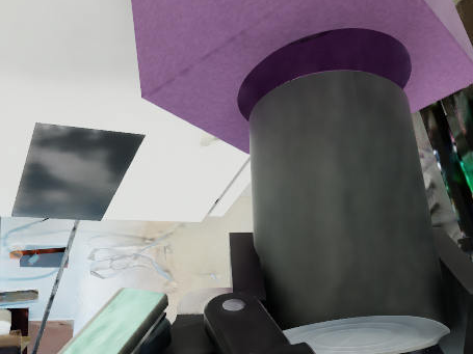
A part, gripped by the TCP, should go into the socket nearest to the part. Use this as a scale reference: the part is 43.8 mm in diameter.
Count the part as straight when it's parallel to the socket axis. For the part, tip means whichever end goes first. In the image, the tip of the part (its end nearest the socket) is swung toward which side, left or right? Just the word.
right
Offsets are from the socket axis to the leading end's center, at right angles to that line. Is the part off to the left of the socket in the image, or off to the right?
It's off to the left.
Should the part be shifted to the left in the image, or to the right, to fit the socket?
It should be shifted to the right.
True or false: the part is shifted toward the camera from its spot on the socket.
False
